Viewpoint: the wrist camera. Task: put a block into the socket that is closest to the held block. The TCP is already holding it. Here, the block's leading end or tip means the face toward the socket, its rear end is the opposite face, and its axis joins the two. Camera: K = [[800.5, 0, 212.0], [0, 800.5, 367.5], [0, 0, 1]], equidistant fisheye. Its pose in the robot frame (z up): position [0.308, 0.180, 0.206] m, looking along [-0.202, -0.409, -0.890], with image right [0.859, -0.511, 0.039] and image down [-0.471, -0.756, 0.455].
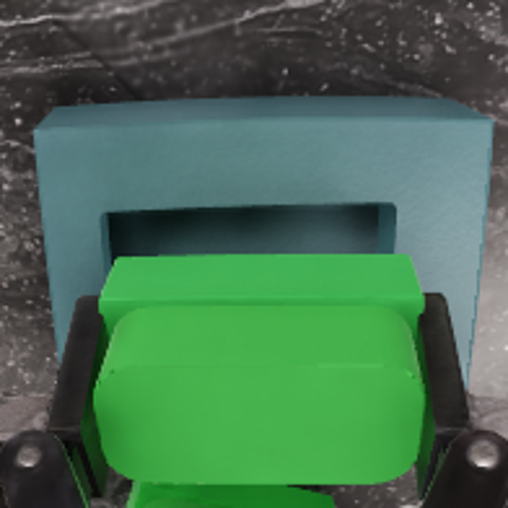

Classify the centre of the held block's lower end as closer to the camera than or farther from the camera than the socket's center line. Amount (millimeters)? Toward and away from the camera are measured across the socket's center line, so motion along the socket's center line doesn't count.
farther, 5.1 mm
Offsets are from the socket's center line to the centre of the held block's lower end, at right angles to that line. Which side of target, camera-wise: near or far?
Far.
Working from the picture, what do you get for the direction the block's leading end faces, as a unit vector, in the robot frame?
[0.17, 0.06, -0.98]
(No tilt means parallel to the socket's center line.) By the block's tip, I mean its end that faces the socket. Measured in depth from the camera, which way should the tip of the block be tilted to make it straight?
Away from the camera
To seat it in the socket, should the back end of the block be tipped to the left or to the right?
right
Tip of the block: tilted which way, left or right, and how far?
8° to the right
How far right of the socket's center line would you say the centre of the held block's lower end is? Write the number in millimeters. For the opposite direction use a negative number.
0.8
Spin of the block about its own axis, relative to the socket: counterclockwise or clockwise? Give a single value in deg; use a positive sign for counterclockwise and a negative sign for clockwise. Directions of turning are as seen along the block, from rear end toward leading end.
1
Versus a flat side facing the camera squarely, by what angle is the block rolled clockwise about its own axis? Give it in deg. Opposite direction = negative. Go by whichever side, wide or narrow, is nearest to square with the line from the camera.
-3
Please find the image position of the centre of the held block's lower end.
(263, 317)
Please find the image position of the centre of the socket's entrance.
(251, 279)
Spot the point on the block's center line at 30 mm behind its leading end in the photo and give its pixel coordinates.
(260, 400)
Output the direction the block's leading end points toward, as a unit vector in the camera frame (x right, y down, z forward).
[0.08, -0.57, 0.82]
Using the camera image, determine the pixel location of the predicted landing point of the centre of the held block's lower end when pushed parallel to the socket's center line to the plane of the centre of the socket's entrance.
(259, 298)
